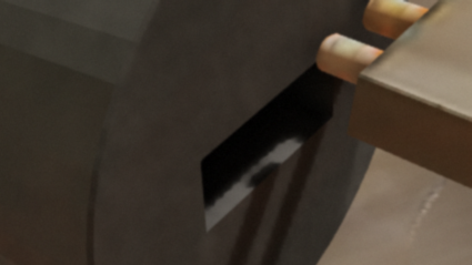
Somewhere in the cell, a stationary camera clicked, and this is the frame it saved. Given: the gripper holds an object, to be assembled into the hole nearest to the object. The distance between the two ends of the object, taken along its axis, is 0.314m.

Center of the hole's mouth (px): (272, 136)
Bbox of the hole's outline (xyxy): [200, 45, 335, 232]
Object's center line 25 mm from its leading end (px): (454, 69)
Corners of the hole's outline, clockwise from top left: (200, 160), (335, 45), (332, 116), (206, 232)
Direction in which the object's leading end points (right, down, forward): [-0.72, -0.45, 0.52]
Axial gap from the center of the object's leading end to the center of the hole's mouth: 2.4 mm
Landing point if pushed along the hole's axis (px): (338, 27)

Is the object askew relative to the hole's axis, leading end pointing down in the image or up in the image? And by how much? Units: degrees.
Up, 5°

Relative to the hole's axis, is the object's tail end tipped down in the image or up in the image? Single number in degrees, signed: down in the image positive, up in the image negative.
5

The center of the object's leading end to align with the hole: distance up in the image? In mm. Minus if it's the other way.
-27.0

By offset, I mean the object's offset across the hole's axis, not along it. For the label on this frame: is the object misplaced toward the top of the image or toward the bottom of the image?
Top

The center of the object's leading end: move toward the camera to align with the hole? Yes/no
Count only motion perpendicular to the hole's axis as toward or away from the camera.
Yes

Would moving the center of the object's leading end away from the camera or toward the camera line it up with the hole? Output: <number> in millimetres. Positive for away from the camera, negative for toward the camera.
-12.2

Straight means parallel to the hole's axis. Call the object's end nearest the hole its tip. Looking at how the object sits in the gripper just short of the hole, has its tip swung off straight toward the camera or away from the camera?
Its tip has swung 5° toward the camera.

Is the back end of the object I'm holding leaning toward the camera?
No.
